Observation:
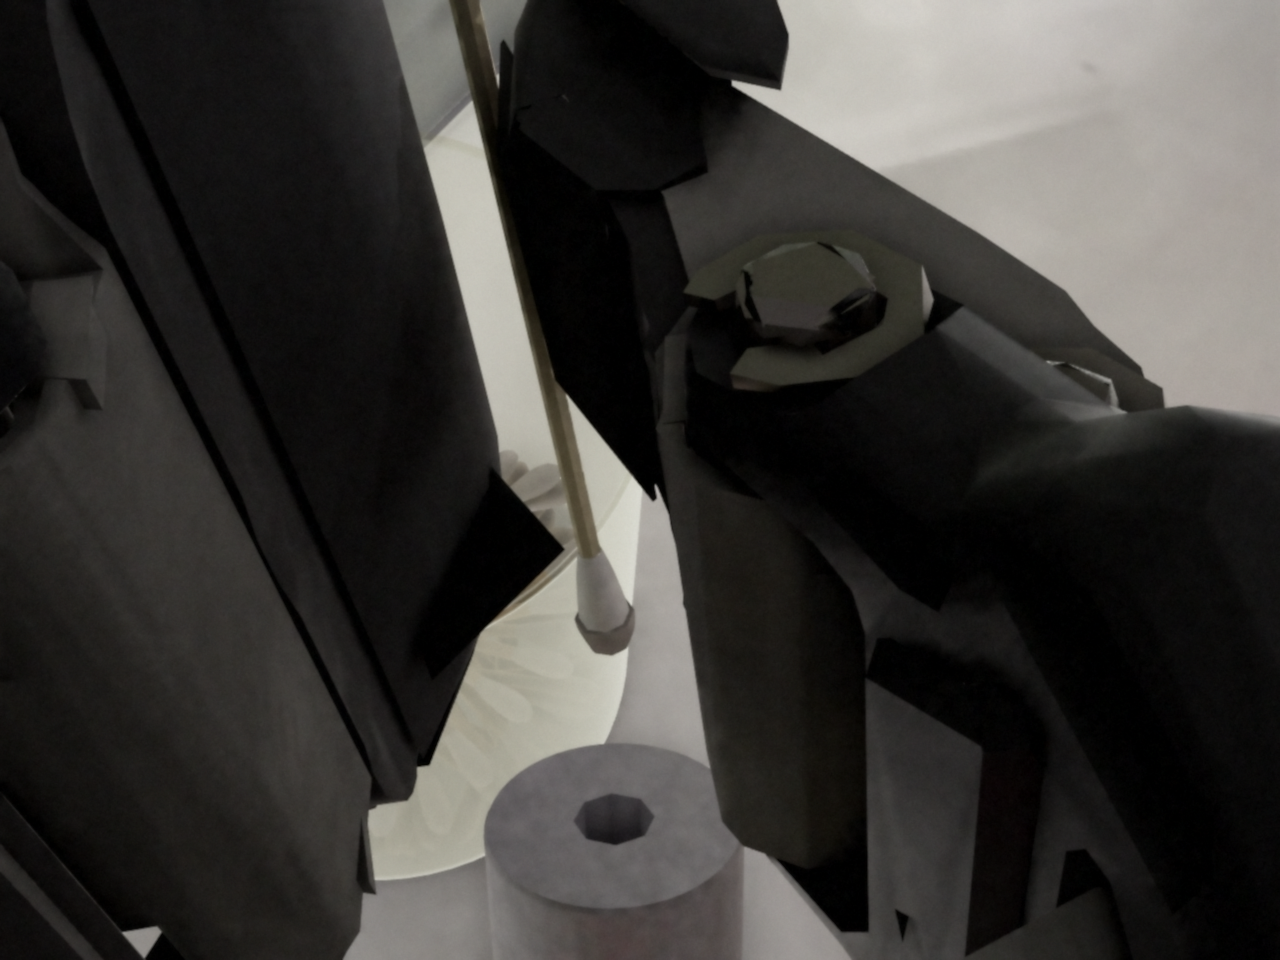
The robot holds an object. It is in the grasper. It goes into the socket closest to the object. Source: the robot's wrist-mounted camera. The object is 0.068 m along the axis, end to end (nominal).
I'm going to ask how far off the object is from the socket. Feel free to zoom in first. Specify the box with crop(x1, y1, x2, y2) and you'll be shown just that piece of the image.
crop(190, 240, 910, 960)
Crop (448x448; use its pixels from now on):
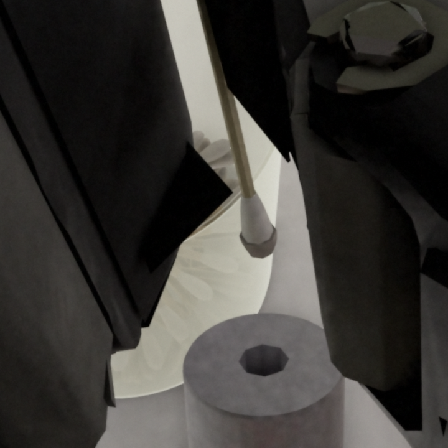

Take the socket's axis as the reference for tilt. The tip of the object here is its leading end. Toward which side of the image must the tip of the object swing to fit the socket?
Left

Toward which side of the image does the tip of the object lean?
Right

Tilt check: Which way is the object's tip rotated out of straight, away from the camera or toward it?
The tip is rotated 15.4° away from the camera.

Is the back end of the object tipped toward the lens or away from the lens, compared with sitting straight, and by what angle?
Toward the lens, 15.4°

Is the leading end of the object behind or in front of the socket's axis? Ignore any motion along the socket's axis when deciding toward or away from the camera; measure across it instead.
In front

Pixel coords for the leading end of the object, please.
(262, 253)

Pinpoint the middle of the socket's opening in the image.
(263, 360)

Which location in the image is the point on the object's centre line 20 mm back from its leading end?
(240, 157)

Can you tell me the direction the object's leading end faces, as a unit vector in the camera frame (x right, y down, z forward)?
[0.14, 0.76, 0.64]

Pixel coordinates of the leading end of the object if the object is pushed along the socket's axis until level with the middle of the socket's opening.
(266, 375)

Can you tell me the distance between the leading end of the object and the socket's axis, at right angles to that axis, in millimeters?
4.2 mm
